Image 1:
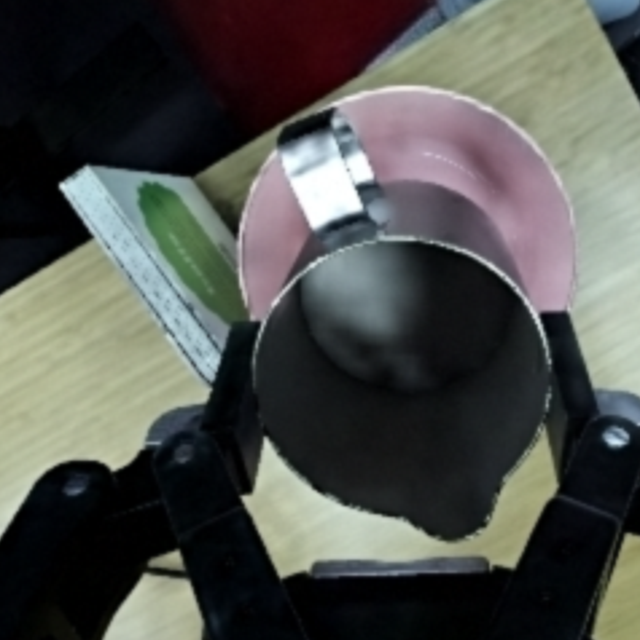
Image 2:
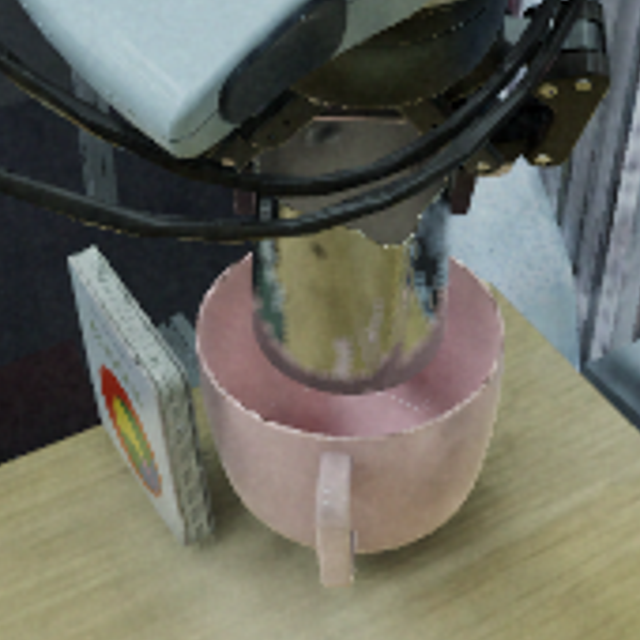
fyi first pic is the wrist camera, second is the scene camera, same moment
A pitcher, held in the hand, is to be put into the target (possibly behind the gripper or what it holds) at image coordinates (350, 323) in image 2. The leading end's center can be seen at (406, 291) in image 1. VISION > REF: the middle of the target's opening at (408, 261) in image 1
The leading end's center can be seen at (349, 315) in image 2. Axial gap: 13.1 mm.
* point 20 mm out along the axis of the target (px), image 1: (406, 266)
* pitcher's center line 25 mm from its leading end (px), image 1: (405, 311)
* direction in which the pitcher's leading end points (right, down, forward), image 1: [-0.01, -0.28, 0.96]
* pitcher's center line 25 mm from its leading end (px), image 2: (350, 271)
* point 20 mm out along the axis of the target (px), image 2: (350, 285)
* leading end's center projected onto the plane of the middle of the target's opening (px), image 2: (349, 340)
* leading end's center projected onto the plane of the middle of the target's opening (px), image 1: (407, 286)
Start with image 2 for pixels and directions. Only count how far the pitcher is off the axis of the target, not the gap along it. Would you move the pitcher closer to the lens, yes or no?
No
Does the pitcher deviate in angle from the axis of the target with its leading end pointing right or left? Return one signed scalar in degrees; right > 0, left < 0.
-0.7
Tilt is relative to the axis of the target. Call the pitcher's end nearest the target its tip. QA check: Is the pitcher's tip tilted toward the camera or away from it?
The tip is tilted 7.8° away from the camera.
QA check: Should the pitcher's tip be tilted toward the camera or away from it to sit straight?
The tip should be tilted 7.8° toward the camera.
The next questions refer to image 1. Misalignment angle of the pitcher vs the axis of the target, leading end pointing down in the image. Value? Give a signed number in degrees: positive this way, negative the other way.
-7.8
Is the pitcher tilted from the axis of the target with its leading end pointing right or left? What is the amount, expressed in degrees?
0.8° left
